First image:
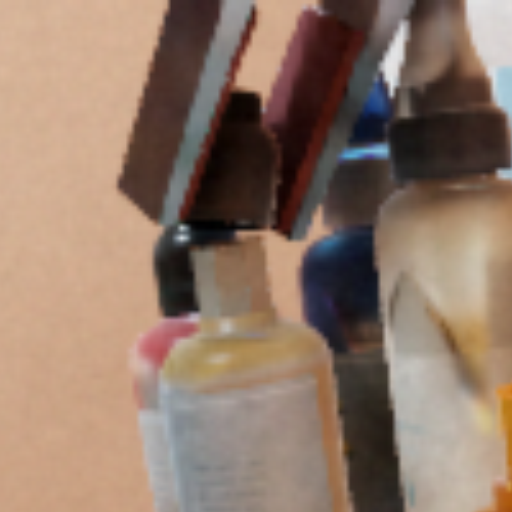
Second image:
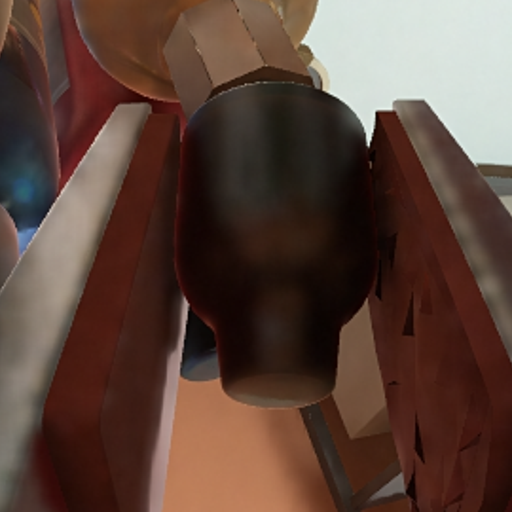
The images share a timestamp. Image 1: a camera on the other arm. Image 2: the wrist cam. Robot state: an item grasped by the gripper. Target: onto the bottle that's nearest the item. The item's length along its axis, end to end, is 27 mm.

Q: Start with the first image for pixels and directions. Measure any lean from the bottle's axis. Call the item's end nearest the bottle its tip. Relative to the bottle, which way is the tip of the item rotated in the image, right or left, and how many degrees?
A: Left, 13.8 degrees
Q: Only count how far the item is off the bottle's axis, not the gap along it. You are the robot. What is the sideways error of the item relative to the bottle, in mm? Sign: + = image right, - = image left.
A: -0.8 mm
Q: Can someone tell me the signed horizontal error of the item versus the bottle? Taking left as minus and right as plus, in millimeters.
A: -0.8 mm
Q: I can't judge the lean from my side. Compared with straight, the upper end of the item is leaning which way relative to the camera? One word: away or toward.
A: away
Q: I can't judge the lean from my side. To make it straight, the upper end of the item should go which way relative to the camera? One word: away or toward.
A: toward
